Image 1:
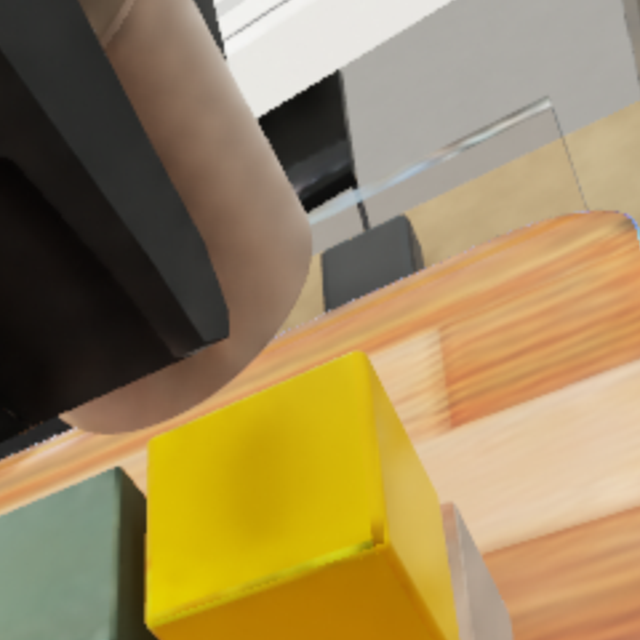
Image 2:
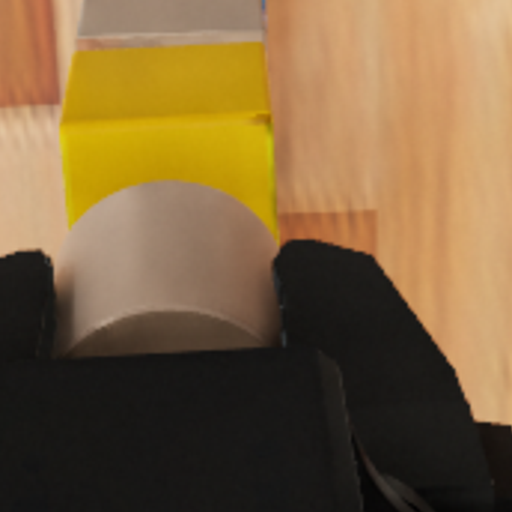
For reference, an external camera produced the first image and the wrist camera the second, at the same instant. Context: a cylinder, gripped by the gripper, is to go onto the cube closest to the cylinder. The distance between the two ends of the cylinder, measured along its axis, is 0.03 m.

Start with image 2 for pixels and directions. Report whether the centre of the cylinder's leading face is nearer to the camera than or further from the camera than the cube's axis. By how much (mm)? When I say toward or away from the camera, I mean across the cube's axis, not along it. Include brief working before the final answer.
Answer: Image 2: leading end at (169, 282), cube at (172, 213)
Image 1: leading end at (173, 314), cube at (251, 483)
Let g be the gap along the axis, d the offset away from image 2's camera, and s the offset to the right in image 2
s ≈ -0.3 mm
In image 2 it looks 8.5 mm out along the axis: 0.45 g + 0.89 d = 8.5
In image 1 it looks 17.8 mm out along the axis: 0.74 g + 0.3 d - 0.6 s = 17.8
Solving: g = 25.1 mm, d = -3.1 mm
Answer: 3.1 mm nearer

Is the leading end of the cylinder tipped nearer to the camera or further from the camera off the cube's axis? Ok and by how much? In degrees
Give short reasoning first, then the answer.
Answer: Leading end at (169, 282)
10 mm back along its center line: (169, 324)
If it were straight, that would be at (168, 323)
The difference has a component of 1.2 px further from the camera
At about 7.31 px/mm, that's 1.2 / 7.31 = 0.2 mm
Its tail end leans asin(0.2 / 10) = 1° that way, so its leading end points nearer to the camera
Answer: 1 degree nearer

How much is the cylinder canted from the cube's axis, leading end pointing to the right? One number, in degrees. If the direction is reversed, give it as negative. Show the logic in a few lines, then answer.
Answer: Leading end at (169, 282)
10 mm back along its center line: (169, 324)
If it were straight, that would be at (168, 323)
The difference has a component of 0.7 px to the right
At about 8.36 px/mm, that's 0.7 / 8.36 = 0.1 mm
Its tail end leans asin(0.1 / 10) = 1° that way, so its leading end points to the left
Answer: -1

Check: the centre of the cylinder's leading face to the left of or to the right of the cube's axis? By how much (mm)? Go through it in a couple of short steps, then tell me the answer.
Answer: Leading end at (169, 282), cube at (172, 213)
Gap along the axis ≈ 25.0 mm
Pushed straight on, it lands at (170, 193)
Its miss has a component of 2.1 px to the left
Scale that way ≈ 7.19 px/mm
Offset = 2.1 / 7.19 = 0.3 mm
Answer: 0.3 mm left
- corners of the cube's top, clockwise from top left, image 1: (142, 437), (362, 340), (387, 542), (140, 626)
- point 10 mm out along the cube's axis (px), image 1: (212, 427)
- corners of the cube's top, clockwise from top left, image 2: (56, 126), (274, 114), (282, 297), (73, 310)
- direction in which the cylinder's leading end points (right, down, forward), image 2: [-0.07, -0.38, 0.92]
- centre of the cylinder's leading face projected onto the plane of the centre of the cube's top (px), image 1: (277, 473)
